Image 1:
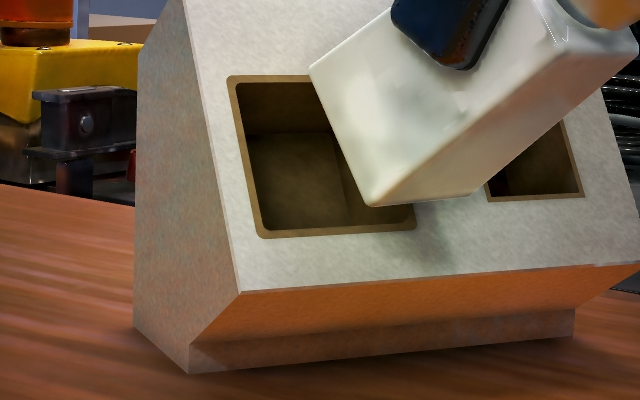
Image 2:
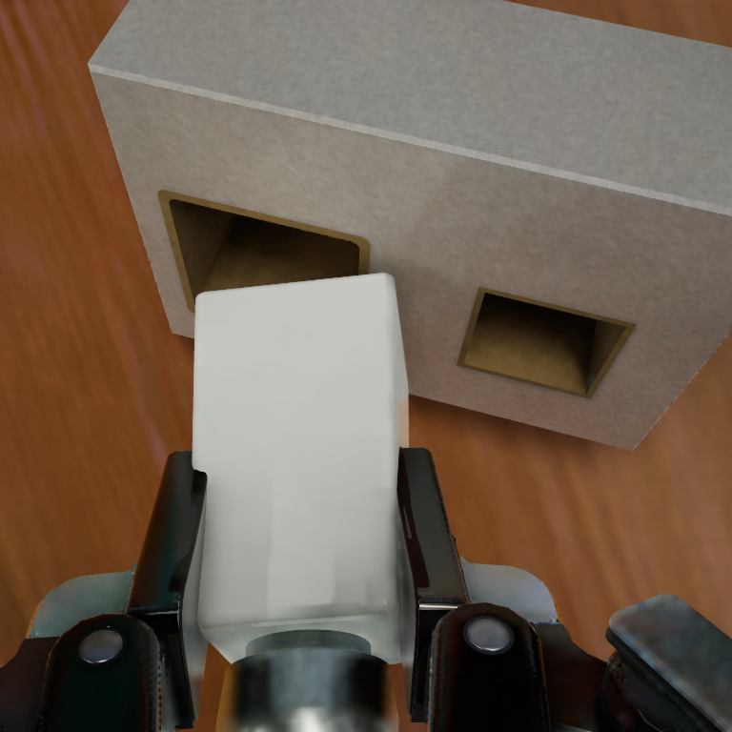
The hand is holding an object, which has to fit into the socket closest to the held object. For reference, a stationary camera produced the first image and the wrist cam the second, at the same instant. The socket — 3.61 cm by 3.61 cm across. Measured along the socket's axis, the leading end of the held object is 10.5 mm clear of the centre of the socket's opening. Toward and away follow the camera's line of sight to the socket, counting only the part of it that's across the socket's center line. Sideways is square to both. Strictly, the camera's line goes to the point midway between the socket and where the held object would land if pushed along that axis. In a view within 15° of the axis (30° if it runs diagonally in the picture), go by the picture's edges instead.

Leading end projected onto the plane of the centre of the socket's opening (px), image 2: (325, 296)

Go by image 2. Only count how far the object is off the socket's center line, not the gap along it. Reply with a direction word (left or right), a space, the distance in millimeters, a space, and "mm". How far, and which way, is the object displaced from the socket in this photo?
right 11.6 mm

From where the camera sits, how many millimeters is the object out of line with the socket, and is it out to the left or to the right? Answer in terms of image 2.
11.6 mm, to the right
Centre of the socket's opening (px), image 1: (322, 153)

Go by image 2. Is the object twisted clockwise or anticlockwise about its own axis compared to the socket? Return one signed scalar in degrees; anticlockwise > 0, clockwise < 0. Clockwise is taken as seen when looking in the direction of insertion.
10

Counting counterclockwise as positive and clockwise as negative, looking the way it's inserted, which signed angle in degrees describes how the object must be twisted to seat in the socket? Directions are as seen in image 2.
-10°
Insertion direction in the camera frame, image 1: [-0.38, 0.39, 0.84]
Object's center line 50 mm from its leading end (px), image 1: (547, 10)

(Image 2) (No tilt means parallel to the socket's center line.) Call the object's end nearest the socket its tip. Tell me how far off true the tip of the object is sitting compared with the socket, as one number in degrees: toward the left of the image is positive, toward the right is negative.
15°

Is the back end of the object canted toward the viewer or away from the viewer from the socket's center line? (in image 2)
Toward

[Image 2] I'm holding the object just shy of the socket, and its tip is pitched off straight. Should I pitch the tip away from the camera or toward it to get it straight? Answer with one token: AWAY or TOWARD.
TOWARD
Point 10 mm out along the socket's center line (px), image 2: (252, 320)
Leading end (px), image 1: (388, 135)
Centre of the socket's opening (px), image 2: (268, 280)
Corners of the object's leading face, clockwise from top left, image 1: (303, 68), (408, 68), (468, 198), (364, 210)

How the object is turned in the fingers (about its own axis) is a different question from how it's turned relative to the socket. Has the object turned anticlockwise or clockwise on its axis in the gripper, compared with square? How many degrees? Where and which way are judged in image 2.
Anticlockwise, 9°
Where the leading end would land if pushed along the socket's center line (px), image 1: (369, 154)
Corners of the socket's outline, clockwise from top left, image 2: (167, 197), (360, 243), (353, 349), (195, 309)
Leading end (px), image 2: (310, 339)

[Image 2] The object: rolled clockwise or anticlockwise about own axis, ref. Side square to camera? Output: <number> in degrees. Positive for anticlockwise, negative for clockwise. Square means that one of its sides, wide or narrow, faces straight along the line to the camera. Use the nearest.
10
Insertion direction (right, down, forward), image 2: [0.26, -0.83, 0.49]
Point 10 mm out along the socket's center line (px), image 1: (339, 134)

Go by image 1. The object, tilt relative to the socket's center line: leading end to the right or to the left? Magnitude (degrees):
Left, 6°

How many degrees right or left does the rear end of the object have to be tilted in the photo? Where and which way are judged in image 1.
6° left.
